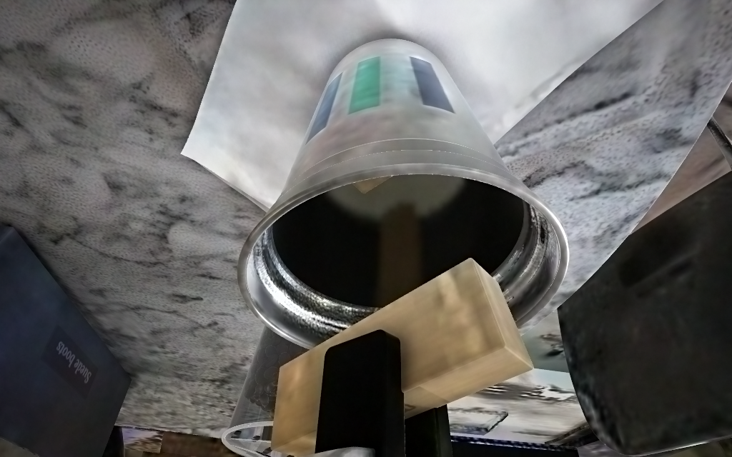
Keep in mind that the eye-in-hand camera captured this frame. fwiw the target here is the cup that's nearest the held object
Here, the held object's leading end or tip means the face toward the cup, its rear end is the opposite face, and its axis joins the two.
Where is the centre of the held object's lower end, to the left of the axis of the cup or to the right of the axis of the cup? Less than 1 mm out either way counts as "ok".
left

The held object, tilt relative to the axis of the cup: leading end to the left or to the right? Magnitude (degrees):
left, 5 degrees

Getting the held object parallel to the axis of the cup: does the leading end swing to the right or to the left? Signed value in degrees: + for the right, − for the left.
5

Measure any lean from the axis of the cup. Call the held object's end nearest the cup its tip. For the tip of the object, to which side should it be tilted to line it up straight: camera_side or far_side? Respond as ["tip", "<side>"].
["tip", "camera_side"]

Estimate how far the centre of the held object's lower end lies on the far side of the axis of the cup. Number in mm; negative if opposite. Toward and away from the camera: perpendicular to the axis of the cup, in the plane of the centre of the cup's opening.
5.2

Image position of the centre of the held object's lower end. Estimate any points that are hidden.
(377, 328)

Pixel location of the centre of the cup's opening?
(398, 293)

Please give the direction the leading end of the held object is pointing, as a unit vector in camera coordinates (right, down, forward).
[-0.06, -0.67, 0.74]

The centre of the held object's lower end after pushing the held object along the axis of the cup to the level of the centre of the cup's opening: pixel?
(377, 303)

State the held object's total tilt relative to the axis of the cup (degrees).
6 degrees
